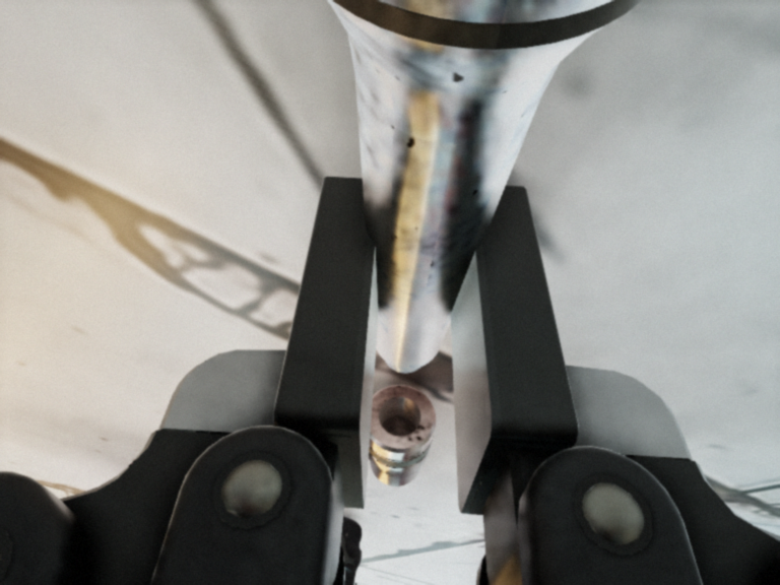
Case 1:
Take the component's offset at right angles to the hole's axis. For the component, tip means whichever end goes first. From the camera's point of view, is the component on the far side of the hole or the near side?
The far side

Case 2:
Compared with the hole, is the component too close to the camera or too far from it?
Too far

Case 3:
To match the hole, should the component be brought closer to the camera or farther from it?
Closer

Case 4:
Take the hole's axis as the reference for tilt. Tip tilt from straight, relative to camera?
17° away from the camera.

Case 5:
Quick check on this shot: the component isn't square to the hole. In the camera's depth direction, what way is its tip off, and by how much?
Away from the camera, 17°

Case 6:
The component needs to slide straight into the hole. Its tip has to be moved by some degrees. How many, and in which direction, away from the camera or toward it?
17 degrees, toward the camera.
